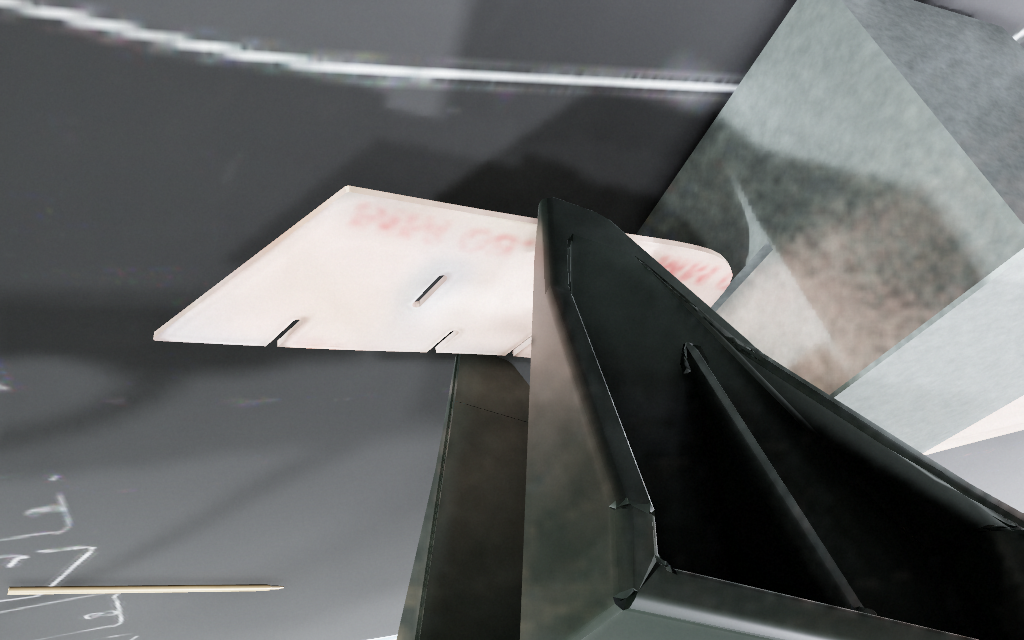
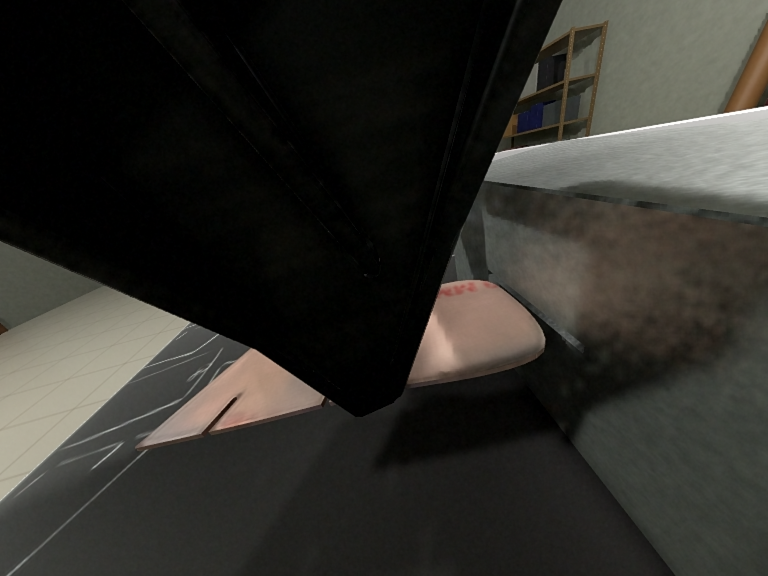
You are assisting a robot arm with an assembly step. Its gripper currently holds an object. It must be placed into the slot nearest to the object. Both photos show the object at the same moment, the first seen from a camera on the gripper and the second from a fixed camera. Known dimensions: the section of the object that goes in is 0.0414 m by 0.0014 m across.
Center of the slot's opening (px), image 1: (712, 308)
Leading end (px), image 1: (702, 312)
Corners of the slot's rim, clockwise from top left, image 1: (768, 240), (772, 249), (667, 364), (663, 356)
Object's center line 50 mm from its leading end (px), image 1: (491, 301)
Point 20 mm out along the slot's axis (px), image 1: (635, 304)
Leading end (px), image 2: (516, 302)
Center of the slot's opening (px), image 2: (523, 300)
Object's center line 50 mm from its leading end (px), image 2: (355, 347)
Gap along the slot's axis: 3 mm
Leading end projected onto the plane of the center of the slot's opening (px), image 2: (524, 299)
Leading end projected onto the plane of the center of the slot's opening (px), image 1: (712, 312)

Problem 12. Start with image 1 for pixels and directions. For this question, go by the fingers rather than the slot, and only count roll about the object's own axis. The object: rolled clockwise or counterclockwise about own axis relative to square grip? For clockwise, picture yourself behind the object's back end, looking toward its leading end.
Clockwise
